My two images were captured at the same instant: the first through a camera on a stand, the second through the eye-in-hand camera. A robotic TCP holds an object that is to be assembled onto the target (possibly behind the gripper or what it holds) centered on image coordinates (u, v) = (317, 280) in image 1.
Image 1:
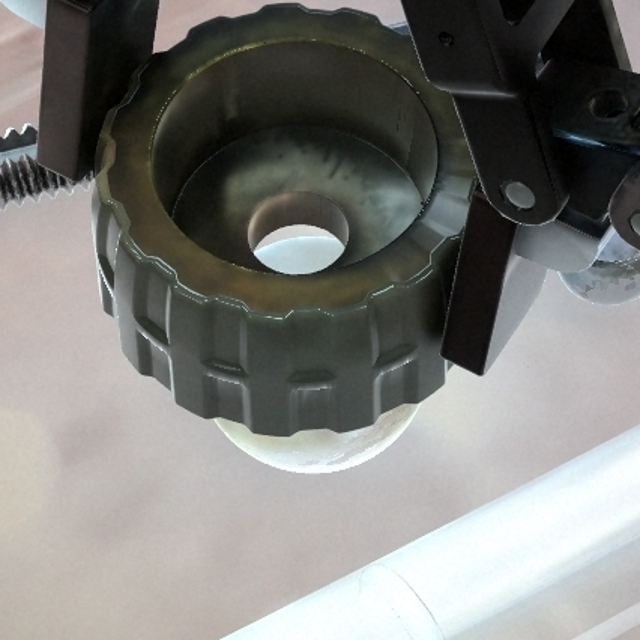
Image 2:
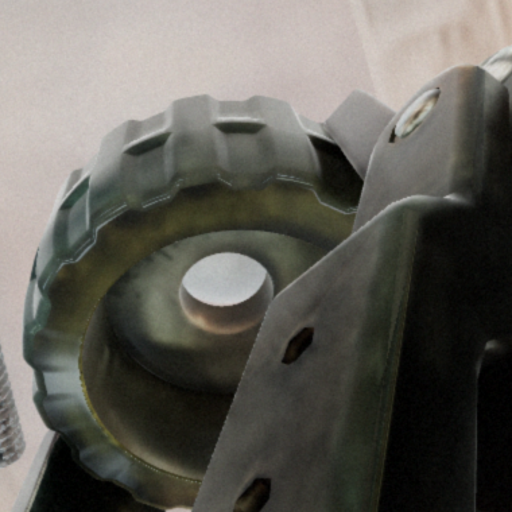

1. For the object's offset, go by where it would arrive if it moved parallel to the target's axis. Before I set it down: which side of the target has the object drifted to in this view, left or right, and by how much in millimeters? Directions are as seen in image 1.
Left, 2.7 millimeters
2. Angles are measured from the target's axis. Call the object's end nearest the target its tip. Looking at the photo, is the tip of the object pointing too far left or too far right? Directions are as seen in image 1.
It's pointing too far right.
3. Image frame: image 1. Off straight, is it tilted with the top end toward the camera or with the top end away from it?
Top toward
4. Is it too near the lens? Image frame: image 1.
Yes
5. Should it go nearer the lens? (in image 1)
No
